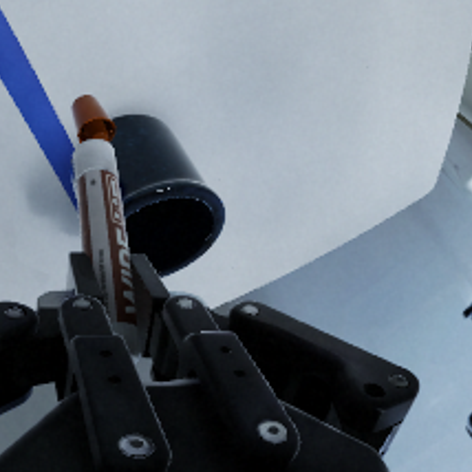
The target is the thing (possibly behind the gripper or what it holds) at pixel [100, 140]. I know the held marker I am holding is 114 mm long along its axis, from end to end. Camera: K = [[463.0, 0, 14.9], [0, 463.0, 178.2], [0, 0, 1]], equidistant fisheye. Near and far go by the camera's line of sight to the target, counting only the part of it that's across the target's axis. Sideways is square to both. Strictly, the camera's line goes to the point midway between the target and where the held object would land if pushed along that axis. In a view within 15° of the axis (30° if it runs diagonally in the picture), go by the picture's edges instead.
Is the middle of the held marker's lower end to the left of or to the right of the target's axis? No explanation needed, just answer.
Left
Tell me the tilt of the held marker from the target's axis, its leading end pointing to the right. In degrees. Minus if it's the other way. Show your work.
Leading end at (93, 153)
50 mm back along its center line: (105, 253)
If it were straight, that would be at (128, 241)
The difference has a component of 25.8 px to the left
At about 2.75 px/mm, that's 25.8 / 2.75 = 9.4 mm
Its back end leans asin(9.4 / 50) = 11° that way, so its leading end points to the right
Answer: 11
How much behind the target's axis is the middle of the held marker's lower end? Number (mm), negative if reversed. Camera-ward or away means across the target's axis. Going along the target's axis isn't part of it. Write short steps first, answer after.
Leading end at (93, 153), target at (100, 140)
Gap along the axis ≈ 13.2 mm
Pushed straight on, it lands at (86, 134)
Its miss has a component of 10.8 px toward the viewer
Scale that way ≈ 1.65 px/mm
Offset = 10.8 / 1.65 = 6.5 mm
Answer: -6.5
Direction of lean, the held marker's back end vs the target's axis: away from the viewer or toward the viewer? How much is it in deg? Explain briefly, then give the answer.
If it were straight, the held marker would be seen about 43° from end-on
It's seen about 47° from end-on
Its back end leans 47 - 43 = 4° away from the viewer, so its leading end points toward the viewer
Answer: 4° away
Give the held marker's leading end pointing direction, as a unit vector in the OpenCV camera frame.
[0.02, -0.77, 0.64]
